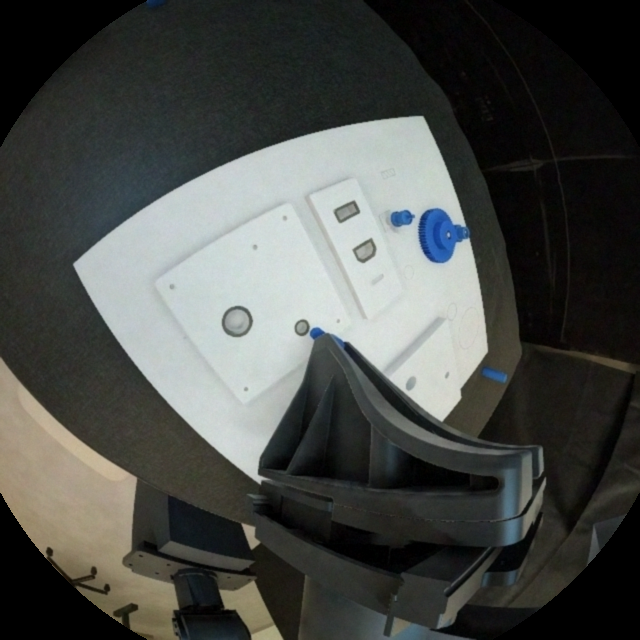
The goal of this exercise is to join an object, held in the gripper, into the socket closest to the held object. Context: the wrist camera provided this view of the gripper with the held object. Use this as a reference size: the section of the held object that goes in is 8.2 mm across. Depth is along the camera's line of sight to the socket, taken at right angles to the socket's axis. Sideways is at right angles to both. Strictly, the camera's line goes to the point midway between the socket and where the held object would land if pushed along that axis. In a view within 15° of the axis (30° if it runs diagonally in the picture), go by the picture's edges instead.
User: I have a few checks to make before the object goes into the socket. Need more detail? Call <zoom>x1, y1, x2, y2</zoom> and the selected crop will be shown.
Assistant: <zoom>260, 280, 360, 380</zoom>
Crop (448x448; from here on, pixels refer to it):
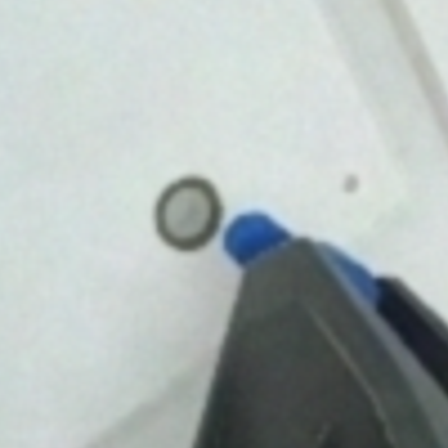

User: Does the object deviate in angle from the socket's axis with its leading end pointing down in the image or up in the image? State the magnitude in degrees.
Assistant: Can't tell exactly from this view: probably between 26.0° up and 4.0° down. I'd look again from closer, or from another side.

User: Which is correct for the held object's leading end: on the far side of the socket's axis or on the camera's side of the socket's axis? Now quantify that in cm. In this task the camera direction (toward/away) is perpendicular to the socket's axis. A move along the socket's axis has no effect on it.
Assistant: 0.27 cm to the camera's side

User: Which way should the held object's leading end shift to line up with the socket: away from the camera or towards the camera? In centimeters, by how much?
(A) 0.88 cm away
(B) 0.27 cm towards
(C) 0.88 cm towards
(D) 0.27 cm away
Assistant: D

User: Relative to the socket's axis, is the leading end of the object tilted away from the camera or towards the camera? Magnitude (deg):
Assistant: Can't tell exactly from this view: probably between 27.0° towards and 7.0° away. I'd look again from closer, or from another side.
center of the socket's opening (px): (188, 214)
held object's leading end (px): (248, 236)
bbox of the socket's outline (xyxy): [164, 188, 212, 239]
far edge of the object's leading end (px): (270, 247)
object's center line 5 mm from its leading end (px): (262, 248)
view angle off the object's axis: 29.9°
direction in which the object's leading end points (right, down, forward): [-0.40, -0.28, 0.88]
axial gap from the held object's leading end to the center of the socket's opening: 2.65 cm
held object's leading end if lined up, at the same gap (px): (259, 250)
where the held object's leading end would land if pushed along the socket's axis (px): (178, 201)
